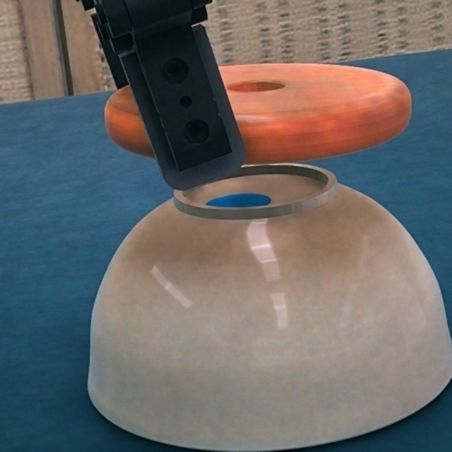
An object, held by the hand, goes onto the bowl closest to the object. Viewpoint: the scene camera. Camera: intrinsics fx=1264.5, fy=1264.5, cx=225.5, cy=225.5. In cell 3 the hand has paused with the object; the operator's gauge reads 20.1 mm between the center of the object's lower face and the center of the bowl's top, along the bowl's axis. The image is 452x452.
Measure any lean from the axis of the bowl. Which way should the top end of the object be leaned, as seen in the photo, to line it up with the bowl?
Left
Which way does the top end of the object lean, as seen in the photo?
Right
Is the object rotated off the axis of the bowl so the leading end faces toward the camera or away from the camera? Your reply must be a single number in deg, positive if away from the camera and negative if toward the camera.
-1
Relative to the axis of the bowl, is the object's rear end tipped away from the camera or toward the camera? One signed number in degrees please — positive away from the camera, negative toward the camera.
1
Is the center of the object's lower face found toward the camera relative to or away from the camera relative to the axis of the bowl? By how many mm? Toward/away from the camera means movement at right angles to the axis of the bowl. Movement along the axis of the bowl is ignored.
15.3 mm toward
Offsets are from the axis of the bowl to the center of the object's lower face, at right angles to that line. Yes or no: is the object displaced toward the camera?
Yes
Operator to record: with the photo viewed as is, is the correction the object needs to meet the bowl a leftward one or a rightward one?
Leftward
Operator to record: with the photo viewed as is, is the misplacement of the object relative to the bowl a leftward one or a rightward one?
Rightward
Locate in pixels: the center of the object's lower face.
(258, 132)
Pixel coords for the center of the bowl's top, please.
(254, 184)
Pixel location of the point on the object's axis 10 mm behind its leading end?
(257, 98)
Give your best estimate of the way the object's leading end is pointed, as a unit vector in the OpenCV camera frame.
[0.05, 0.96, 0.28]
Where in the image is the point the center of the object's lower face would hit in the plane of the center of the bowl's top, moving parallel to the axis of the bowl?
(264, 198)
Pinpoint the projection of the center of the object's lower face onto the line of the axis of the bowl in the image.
(249, 121)
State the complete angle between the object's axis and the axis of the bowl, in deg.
3
